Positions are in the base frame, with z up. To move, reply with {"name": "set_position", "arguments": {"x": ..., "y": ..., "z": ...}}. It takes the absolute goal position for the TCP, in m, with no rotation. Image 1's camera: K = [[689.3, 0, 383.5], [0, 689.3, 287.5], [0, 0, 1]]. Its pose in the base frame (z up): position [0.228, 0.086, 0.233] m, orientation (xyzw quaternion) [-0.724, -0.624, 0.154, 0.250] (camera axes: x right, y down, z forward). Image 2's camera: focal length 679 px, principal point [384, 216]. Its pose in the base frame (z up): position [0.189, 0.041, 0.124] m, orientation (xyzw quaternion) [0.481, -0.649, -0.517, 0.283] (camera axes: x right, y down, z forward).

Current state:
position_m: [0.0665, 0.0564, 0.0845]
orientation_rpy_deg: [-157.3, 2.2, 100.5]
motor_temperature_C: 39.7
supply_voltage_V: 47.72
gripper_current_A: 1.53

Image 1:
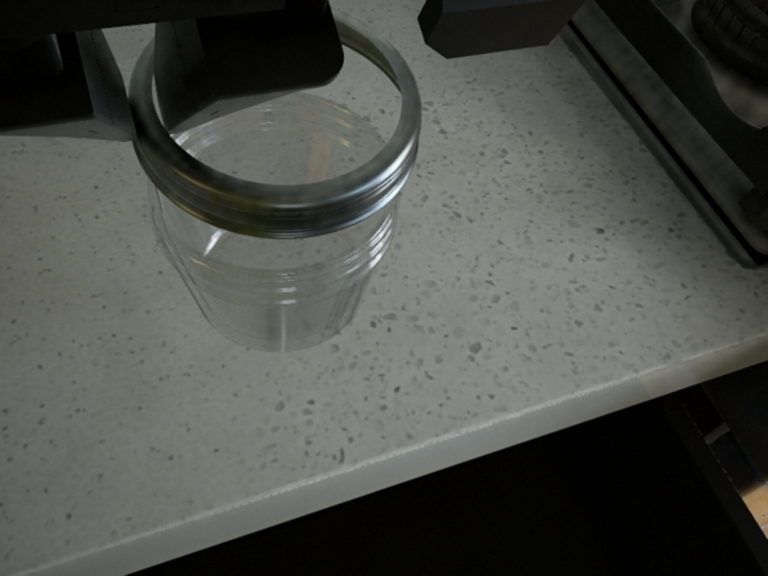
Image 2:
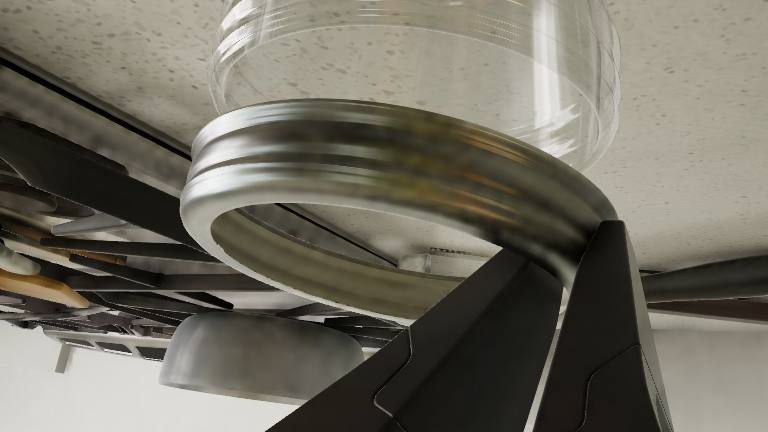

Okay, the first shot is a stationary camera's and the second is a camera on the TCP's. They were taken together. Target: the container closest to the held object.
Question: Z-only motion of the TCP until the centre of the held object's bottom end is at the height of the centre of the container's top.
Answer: {"name": "set_position", "arguments": {"x": 0.0665, "y": 0.0564, "z": 0.0707}}
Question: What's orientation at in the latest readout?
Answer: [-157.3, 2.2, 100.5]
